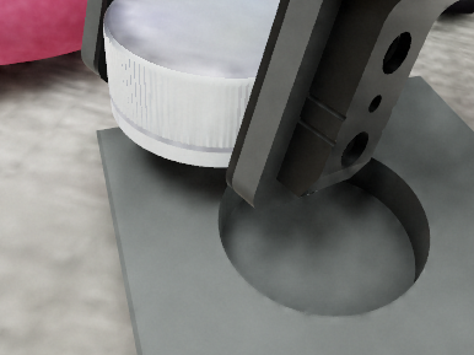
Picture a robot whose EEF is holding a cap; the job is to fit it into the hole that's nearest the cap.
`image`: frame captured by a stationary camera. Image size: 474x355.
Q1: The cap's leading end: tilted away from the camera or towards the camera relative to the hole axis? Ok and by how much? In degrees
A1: towards, 3°

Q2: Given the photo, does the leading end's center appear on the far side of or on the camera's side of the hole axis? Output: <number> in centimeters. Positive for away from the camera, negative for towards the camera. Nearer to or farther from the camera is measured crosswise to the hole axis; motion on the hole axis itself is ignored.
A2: 1.7

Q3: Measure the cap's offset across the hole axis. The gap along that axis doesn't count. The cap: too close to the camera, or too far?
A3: Too far

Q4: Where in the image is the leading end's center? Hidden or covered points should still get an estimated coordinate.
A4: (220, 99)

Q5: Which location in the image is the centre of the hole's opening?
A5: (326, 216)

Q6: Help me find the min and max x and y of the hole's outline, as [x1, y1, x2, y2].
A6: [218, 143, 429, 315]

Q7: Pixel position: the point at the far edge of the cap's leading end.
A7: (233, 50)

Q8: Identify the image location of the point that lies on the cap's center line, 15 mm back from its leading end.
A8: (223, 31)

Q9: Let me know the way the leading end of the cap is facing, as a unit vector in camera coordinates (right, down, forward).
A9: [-0.16, 0.77, 0.62]

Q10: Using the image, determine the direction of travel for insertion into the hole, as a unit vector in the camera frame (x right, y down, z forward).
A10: [-0.14, 0.73, 0.66]

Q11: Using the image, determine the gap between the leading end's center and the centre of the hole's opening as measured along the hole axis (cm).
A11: 1.2 cm

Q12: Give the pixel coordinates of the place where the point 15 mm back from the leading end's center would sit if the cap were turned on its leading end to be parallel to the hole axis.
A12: (220, 33)

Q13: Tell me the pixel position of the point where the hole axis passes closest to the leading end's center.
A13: (335, 173)

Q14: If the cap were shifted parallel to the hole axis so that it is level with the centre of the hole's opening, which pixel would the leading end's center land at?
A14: (220, 143)
